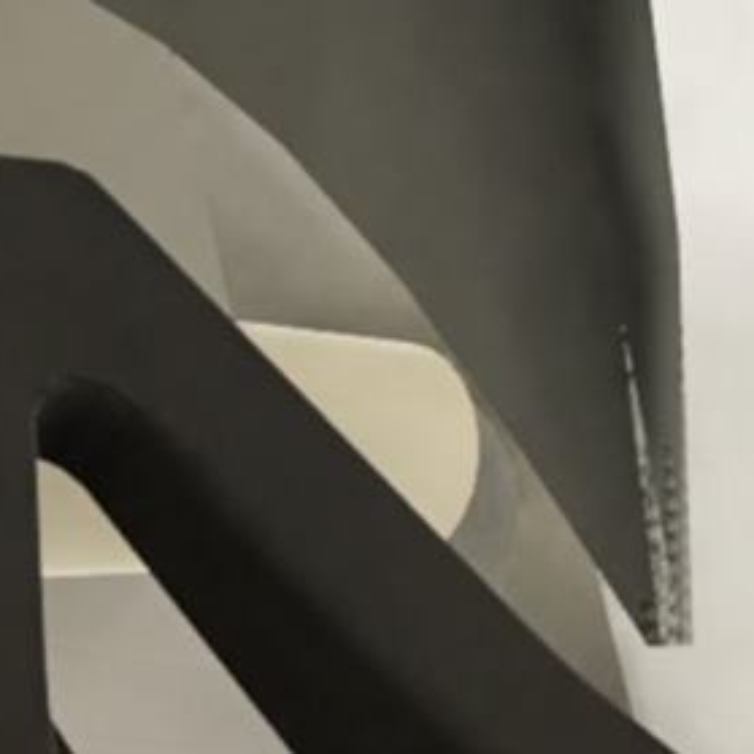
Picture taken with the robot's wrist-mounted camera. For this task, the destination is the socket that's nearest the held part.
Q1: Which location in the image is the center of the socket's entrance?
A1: [420, 514]

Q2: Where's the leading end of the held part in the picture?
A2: [403, 451]

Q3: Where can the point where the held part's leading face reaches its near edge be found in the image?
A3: [479, 447]

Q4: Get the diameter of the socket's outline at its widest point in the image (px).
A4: 265

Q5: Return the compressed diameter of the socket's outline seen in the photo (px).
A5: 189

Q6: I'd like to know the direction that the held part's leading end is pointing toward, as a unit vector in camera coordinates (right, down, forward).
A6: [0.77, 0.03, 0.63]

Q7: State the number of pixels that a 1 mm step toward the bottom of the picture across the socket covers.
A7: 17.6

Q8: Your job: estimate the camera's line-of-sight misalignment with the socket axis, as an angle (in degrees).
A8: 45

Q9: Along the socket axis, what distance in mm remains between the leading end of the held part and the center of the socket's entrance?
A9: 3 mm

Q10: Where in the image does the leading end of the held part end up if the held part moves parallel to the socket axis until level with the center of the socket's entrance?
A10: [441, 450]

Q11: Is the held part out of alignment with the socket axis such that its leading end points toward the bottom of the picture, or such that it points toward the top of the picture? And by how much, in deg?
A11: 3° down

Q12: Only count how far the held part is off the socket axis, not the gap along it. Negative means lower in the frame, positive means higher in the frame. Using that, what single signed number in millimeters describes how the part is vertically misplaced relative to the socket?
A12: +4 mm

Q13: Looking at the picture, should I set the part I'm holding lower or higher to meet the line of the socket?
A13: lower

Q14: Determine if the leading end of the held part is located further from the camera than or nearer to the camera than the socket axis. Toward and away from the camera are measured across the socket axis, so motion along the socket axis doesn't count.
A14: nearer

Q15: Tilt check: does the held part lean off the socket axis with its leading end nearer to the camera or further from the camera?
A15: nearer

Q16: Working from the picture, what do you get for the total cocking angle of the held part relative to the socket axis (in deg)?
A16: 4
